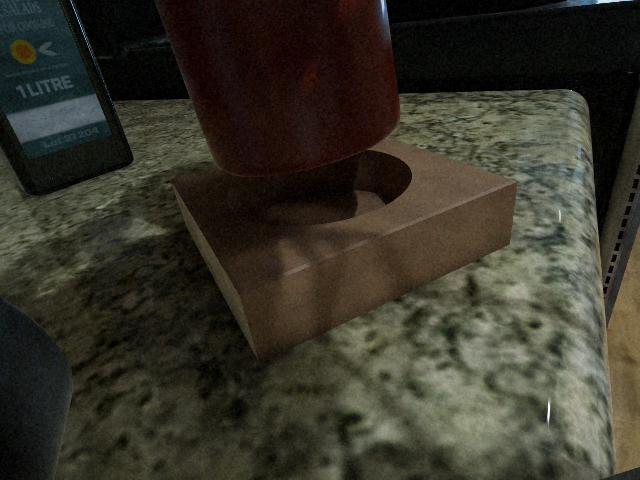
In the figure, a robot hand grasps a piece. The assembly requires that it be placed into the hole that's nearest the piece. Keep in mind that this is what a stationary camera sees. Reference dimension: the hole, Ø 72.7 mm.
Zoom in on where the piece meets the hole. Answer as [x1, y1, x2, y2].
[120, 0, 490, 370]
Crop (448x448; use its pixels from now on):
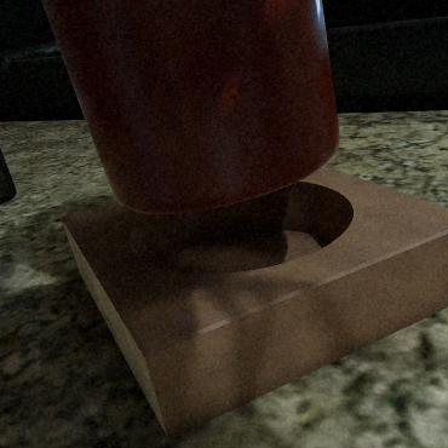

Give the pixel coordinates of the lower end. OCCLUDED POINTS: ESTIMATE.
[227, 174]

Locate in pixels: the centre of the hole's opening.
[239, 218]

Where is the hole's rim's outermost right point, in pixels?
[350, 201]

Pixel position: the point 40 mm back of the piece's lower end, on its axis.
[193, 36]

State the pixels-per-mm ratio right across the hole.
3.0

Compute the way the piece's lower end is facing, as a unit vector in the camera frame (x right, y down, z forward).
[0.23, 0.86, 0.46]

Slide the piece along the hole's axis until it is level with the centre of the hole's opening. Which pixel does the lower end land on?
[234, 215]

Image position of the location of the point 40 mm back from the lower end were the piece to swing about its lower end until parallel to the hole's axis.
[206, 33]

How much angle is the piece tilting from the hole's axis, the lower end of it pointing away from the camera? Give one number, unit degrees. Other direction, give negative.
-3

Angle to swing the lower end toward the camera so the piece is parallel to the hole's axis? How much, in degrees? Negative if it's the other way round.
-3

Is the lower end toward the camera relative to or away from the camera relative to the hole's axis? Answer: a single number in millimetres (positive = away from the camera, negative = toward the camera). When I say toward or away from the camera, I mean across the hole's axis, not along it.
+2.8

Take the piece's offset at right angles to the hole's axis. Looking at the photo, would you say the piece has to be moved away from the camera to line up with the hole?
No

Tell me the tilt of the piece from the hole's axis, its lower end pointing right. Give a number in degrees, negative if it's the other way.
+5

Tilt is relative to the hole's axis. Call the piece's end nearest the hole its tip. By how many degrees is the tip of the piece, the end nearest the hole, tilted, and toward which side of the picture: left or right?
5° to the right
